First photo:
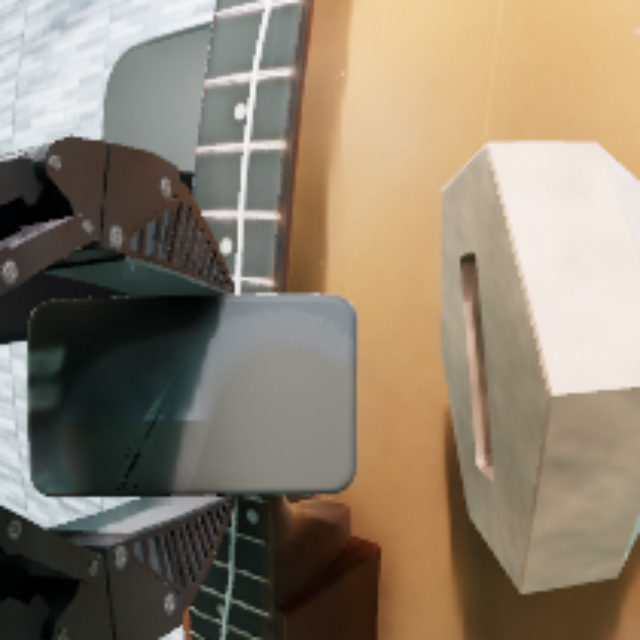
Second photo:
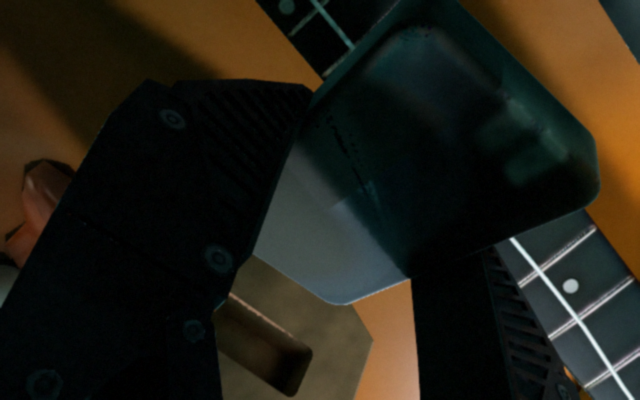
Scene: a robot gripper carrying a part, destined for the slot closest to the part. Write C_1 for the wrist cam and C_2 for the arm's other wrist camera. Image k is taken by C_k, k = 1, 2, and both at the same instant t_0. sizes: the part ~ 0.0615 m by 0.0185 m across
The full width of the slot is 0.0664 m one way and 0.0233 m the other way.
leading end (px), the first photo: [354, 394]
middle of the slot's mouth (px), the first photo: [476, 365]
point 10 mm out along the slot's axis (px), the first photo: [443, 369]
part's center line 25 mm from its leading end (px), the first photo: [275, 394]
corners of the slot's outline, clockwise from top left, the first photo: [459, 256], [475, 250], [494, 484], [476, 465]
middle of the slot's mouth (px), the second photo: [239, 330]
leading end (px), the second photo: [281, 250]
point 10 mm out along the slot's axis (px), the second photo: [248, 321]
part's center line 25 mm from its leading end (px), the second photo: [317, 226]
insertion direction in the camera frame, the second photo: [-0.48, 0.52, 0.71]
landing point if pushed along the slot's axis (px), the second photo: [246, 287]
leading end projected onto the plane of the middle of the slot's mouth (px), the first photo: [466, 382]
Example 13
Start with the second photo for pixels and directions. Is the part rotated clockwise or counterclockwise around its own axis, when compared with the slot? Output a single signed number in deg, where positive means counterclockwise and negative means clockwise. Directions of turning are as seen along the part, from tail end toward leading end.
+7.0
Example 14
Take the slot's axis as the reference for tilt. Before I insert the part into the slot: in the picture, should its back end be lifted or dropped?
Lifted
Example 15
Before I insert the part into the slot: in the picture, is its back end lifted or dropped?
Dropped
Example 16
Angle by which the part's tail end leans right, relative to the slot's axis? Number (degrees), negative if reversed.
+5.4
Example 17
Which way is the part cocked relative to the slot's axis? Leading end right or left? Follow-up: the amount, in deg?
5.4° left
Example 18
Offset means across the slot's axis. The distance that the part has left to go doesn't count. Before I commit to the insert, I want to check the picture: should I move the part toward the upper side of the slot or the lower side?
Move it toward the lower side in the picture.
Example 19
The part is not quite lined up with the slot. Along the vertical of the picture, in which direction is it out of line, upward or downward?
Upward
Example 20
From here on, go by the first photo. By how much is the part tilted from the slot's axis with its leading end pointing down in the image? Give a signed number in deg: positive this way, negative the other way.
+7.0
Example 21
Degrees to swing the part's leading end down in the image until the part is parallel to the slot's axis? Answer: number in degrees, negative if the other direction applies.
-7.0
